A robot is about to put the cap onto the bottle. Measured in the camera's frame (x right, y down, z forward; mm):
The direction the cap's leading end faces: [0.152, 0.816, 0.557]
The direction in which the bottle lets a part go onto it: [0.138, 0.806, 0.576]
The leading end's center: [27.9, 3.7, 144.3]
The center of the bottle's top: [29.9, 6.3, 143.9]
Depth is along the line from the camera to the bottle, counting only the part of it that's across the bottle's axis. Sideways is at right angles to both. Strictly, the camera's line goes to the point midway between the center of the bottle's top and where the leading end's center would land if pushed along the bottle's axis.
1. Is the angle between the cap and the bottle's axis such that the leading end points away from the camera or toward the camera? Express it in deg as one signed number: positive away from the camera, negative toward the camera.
-1.1
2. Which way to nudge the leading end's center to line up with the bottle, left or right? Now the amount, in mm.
Right, 2.0 mm
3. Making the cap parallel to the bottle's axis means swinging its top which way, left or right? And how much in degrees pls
Right, 1.0°
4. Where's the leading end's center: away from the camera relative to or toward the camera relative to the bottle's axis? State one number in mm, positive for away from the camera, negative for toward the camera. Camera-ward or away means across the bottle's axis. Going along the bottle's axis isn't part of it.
1.6
